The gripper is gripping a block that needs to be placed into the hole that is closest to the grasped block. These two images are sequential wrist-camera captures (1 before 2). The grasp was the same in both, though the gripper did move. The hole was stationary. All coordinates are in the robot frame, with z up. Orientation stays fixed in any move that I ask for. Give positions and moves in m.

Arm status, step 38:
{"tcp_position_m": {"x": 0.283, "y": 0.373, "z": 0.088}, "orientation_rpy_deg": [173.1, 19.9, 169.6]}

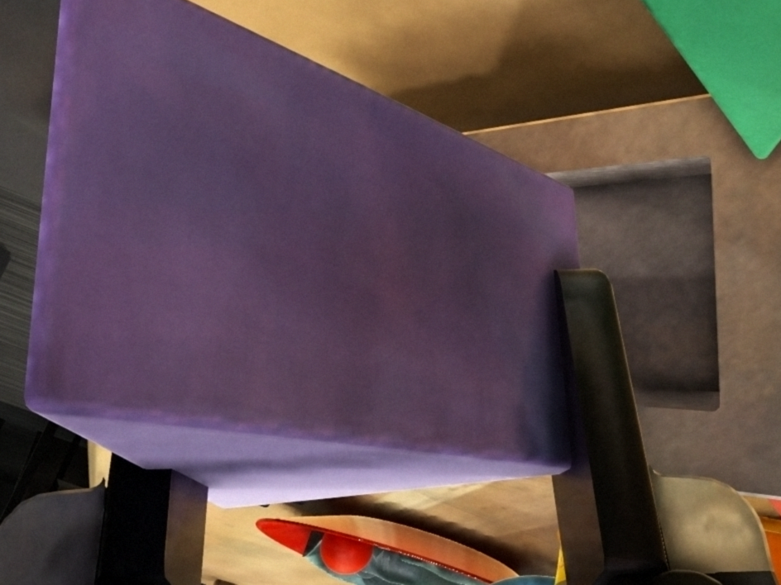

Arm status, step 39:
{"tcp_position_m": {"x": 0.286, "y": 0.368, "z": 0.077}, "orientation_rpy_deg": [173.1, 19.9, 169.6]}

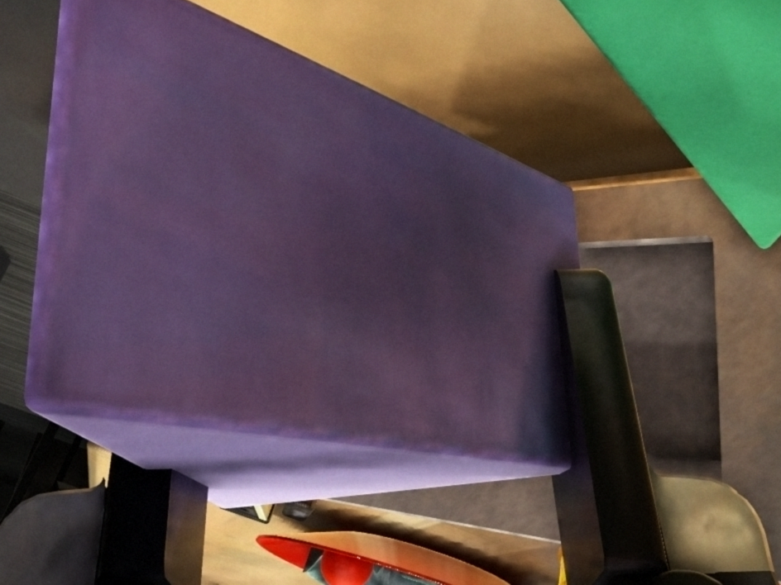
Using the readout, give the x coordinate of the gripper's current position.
0.286 m

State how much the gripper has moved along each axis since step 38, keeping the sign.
{"x": 0.003, "y": -0.005, "z": -0.011}

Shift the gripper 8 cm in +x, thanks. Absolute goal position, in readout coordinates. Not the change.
{"x": 0.366, "y": 0.368, "z": 0.077}
